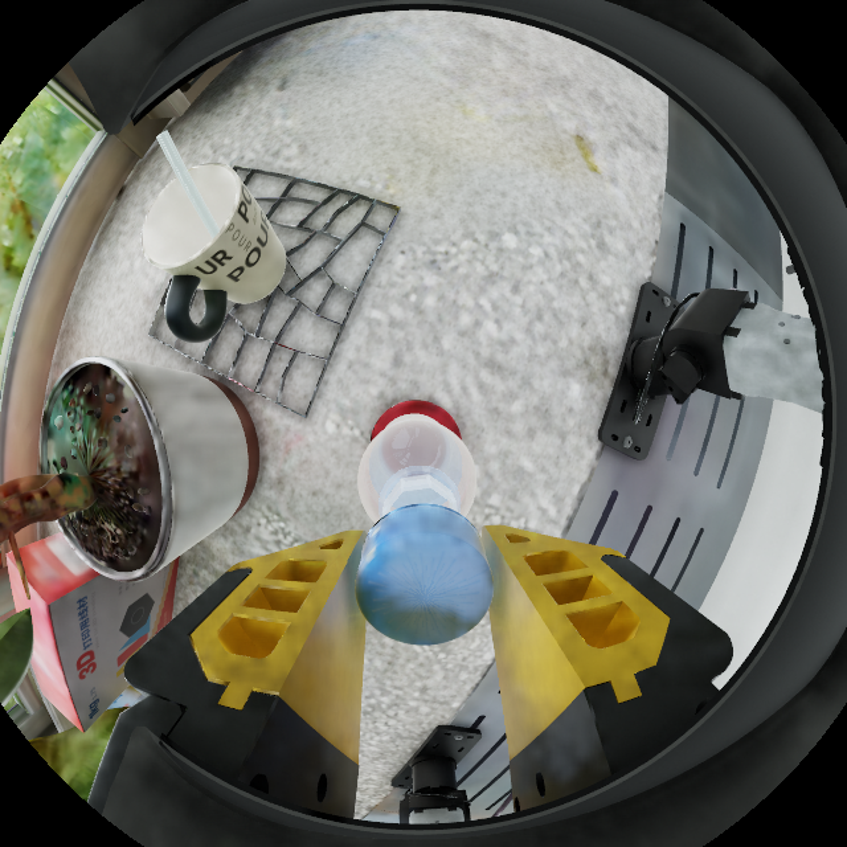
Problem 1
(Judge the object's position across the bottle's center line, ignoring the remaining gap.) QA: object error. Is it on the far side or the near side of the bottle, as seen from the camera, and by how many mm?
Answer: Far side, 2 mm

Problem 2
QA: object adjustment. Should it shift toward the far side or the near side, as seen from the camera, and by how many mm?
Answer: Near side, 2 mm

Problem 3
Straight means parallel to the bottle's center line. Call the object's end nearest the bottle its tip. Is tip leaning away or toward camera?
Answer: toward

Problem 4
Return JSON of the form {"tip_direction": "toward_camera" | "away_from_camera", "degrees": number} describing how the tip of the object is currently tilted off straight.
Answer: {"tip_direction": "toward_camera", "degrees": 3}

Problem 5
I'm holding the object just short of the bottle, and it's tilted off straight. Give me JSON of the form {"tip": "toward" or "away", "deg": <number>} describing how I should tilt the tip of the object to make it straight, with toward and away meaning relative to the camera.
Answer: {"tip": "away", "deg": 3}
